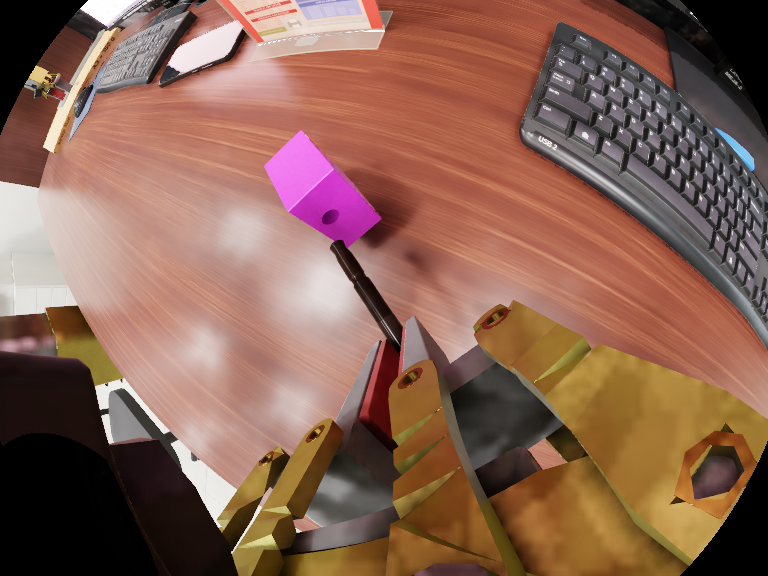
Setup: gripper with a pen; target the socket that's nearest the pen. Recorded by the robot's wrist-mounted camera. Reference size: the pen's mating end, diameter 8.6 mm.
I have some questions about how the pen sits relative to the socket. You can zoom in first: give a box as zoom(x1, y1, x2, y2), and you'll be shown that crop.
zoom(290, 190, 390, 290)
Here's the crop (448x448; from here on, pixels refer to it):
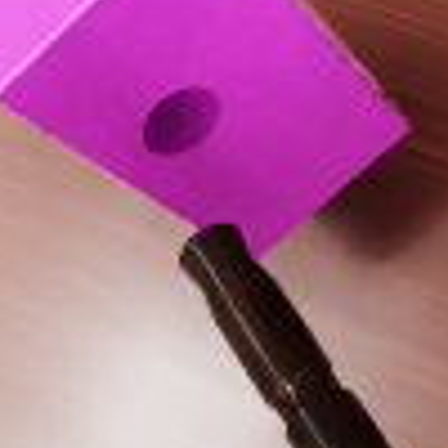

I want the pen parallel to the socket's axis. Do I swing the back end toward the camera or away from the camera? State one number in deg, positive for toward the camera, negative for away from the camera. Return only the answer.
7

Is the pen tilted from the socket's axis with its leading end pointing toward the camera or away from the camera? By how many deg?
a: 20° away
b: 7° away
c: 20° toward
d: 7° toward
d

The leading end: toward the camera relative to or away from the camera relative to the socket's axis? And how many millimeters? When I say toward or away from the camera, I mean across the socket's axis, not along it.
away, 0.1 mm

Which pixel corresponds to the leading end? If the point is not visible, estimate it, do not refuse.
x=207, y=243

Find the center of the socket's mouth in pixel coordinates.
x=181, y=121

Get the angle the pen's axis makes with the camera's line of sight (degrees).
62°

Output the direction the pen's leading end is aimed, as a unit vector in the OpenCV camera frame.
[-0.55, -0.79, 0.27]

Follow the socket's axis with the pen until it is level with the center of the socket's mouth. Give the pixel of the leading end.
x=145, y=146

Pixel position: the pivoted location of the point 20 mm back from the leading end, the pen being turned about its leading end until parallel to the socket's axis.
x=293, y=377

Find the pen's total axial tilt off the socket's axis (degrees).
7°
